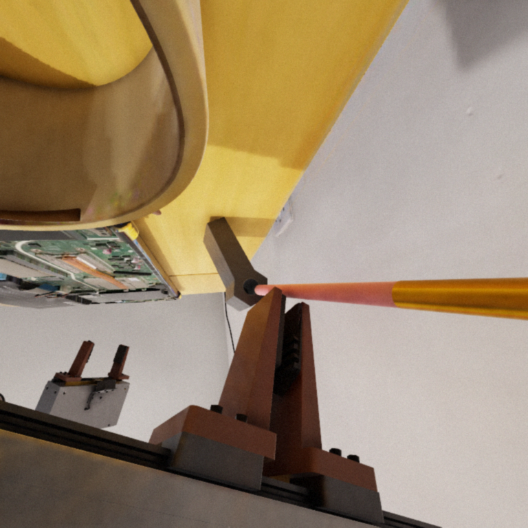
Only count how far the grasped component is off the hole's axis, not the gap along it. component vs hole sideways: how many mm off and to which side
3 mm, right

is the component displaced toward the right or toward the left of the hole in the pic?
toward the right

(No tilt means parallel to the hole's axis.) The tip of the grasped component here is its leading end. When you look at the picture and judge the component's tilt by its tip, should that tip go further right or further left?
The tip should go further right.

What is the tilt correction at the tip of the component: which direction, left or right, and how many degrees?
Right, 4°

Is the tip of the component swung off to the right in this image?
No.

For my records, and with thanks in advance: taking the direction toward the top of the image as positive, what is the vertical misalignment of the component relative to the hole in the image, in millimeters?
-3 mm

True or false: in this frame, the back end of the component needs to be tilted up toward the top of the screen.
True

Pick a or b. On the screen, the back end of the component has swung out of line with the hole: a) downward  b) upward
a
